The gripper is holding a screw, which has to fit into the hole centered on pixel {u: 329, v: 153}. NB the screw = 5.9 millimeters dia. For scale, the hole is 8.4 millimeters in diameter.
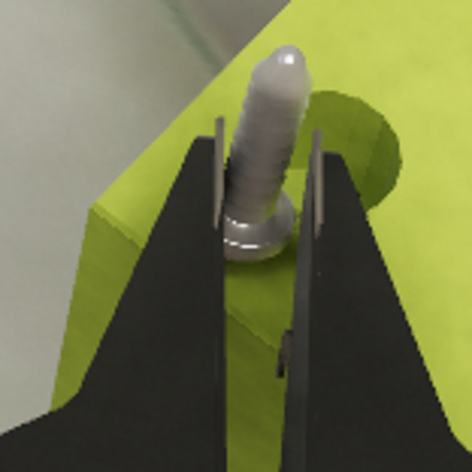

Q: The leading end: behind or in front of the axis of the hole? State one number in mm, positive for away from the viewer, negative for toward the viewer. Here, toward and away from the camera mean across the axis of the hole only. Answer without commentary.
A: -8
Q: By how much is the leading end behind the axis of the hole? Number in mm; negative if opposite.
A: -8
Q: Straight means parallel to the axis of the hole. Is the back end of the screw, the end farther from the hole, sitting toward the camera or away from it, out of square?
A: Away from it
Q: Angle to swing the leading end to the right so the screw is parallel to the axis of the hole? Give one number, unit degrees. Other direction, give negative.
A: 1
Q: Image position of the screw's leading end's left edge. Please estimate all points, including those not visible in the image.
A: (185, 217)
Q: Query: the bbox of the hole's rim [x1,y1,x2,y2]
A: [257, 90, 401, 217]
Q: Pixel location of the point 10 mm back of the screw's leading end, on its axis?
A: (273, 111)
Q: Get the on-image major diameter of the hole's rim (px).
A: 148
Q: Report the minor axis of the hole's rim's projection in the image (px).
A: 124
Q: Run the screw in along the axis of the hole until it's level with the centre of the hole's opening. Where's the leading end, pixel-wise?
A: (232, 247)
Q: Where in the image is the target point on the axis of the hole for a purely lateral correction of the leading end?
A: (334, 138)
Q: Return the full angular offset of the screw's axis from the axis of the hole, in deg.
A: 14
